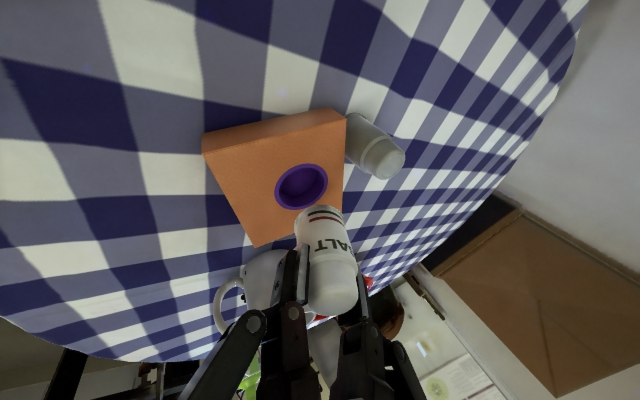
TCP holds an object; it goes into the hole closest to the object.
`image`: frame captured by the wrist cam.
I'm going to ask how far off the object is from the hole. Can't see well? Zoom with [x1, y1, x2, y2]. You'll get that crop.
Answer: [250, 100, 470, 320]
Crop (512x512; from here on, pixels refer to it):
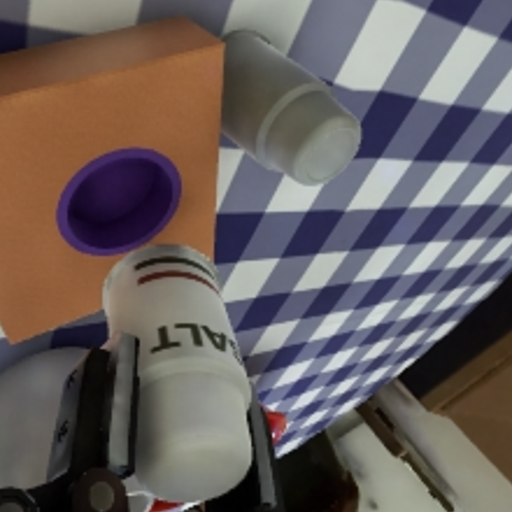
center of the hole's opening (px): [122, 206]
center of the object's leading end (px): [162, 292]
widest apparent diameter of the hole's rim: 112 px
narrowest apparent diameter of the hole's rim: 83 px
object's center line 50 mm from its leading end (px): [182, 402]
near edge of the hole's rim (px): [99, 167]
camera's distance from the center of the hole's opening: 18.1 cm
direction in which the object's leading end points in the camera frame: [-0.12, -0.51, 0.85]
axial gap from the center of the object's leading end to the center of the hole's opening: 37.8 mm
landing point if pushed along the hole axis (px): [126, 230]
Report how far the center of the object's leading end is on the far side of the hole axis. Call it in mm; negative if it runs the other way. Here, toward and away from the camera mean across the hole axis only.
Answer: 13.4
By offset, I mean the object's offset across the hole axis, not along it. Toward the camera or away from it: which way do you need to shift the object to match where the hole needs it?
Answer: Toward
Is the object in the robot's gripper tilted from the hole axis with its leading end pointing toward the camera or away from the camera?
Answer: away
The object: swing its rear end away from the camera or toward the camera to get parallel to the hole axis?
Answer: away
